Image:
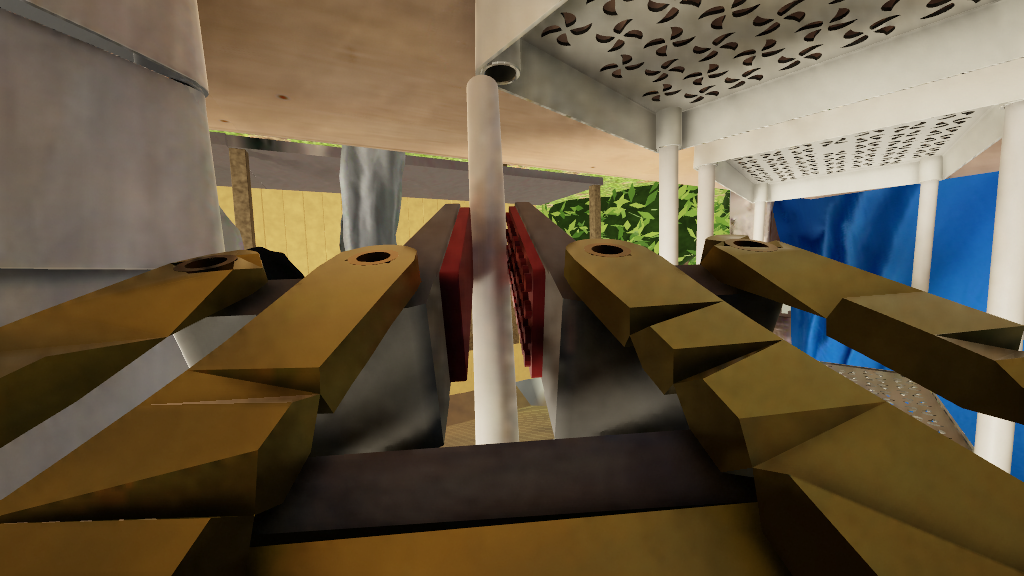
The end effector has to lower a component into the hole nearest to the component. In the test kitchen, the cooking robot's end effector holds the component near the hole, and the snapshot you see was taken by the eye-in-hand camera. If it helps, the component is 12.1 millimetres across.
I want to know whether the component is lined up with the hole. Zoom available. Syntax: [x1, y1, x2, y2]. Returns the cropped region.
[370, 20, 550, 200]
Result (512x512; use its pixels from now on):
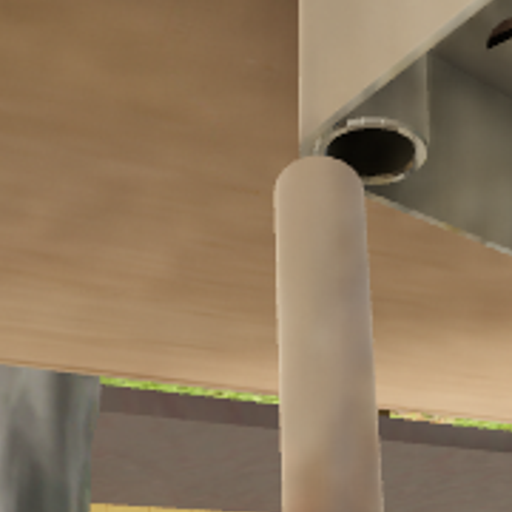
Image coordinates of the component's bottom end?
[319, 193]
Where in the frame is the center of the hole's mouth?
[371, 155]
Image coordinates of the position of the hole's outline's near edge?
[371, 128]
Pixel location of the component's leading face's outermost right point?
[364, 192]
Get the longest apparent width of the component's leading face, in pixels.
90
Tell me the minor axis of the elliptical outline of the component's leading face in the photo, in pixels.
76
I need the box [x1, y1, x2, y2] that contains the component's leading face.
[274, 153, 364, 230]
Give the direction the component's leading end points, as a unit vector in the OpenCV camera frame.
[-0.06, -0.96, 0.29]
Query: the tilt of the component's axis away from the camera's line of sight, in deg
43
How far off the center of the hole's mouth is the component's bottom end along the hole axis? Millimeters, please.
8 mm
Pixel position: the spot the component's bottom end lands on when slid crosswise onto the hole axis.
[373, 210]
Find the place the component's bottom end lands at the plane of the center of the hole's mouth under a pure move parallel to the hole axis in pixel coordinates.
[317, 135]
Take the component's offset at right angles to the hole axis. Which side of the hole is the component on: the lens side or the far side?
the lens side
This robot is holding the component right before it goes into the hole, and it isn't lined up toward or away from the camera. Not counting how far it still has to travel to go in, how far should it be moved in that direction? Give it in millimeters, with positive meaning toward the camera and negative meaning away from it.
-5 mm
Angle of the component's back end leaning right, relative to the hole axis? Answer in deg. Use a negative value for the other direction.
1
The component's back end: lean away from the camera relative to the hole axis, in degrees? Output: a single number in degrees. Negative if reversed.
-21
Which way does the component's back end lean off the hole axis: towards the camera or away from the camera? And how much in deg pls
21 degrees towards
